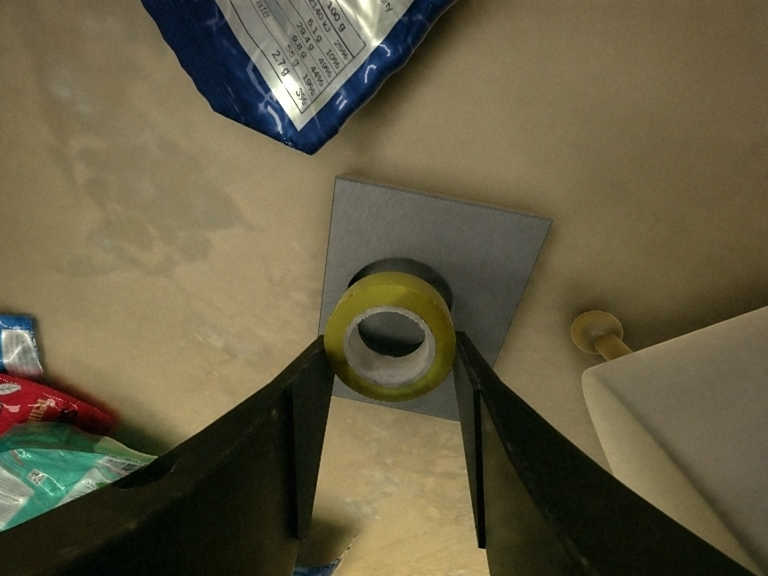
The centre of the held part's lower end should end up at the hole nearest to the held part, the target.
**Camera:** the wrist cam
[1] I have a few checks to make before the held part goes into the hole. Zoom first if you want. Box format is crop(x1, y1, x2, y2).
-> crop(270, 200, 480, 410)
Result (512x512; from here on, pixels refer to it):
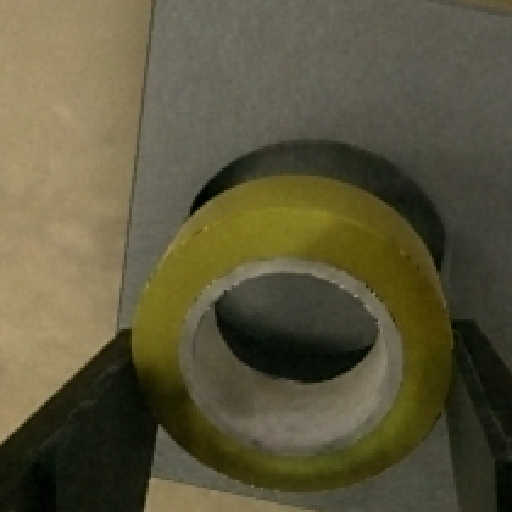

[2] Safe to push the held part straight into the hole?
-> No. Tilt the held part's back end 4 degrees away from the camera, pivoting on its leading end. Shift the held part 1.6 mm right and 2.1 mm away from the camera. Then guide it straight in.
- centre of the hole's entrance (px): x=311, y=269
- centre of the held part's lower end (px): x=297, y=310
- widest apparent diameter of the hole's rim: 273 px
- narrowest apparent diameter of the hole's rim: 241 px
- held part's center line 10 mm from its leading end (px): x=293, y=339
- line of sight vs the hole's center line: 28 degrees
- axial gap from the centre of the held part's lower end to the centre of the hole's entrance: 19.4 mm
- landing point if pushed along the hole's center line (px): x=304, y=259
